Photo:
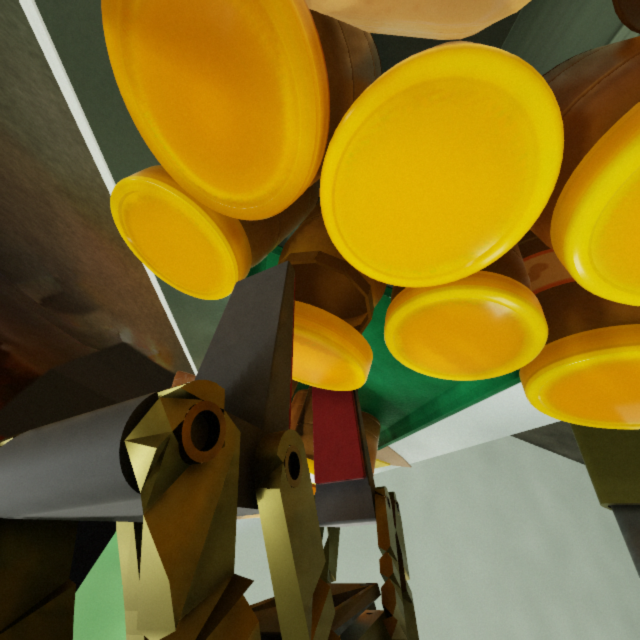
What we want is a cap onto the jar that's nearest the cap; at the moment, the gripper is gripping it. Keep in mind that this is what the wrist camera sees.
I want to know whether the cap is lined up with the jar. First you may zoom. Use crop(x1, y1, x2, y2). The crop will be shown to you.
crop(200, 240, 390, 430)
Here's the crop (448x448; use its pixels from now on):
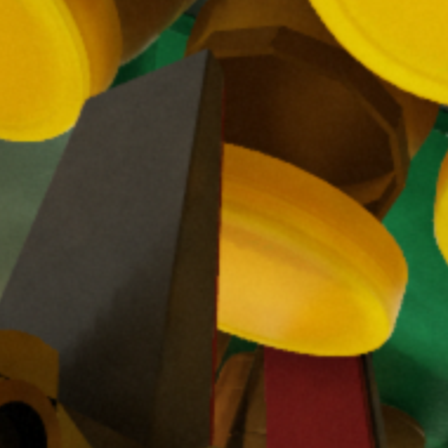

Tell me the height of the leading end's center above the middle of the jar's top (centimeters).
1.57 cm

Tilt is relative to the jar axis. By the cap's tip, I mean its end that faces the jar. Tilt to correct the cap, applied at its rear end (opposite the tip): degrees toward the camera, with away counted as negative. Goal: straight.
9°

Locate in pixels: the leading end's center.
[253, 240]

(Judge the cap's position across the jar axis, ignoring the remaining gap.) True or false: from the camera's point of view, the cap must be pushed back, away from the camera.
False

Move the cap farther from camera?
No

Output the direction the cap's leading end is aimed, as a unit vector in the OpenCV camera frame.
[0.32, -0.79, 0.51]

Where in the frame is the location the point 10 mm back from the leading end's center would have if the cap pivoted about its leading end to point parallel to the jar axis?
[234, 283]

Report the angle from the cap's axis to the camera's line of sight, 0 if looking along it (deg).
65 degrees
